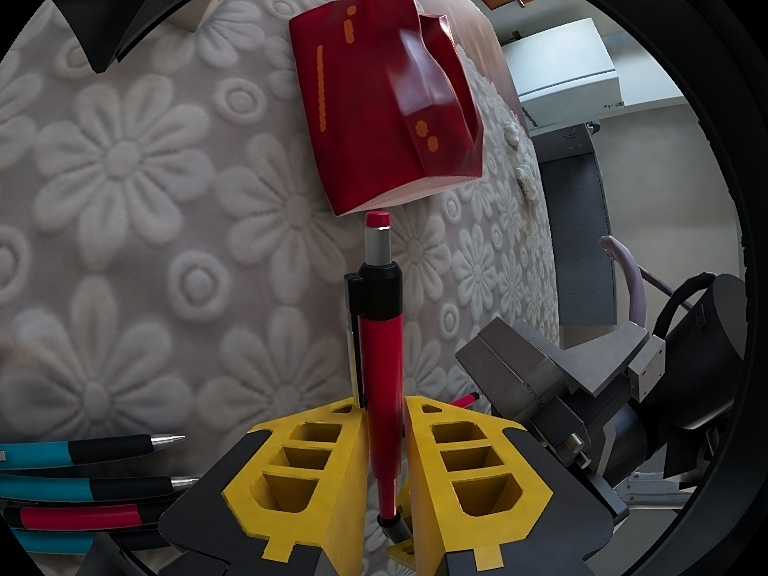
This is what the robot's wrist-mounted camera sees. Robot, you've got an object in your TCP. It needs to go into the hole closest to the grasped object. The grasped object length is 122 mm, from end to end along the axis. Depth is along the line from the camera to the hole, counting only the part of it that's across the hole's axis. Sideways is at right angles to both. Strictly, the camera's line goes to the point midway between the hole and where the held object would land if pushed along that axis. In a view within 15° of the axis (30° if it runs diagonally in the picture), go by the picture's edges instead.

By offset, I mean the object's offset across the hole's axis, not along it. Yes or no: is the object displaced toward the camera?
No

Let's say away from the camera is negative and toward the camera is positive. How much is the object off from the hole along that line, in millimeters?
-1.8 mm

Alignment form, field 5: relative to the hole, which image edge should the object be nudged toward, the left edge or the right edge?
Left edge

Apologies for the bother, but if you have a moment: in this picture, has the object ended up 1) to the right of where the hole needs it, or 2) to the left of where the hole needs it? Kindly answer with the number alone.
1

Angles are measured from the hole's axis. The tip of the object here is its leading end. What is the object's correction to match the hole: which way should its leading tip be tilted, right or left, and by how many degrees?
Right, 12 degrees

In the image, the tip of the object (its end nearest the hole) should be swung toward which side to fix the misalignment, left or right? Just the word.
right

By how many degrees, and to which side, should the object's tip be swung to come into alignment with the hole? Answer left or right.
12 degrees, right
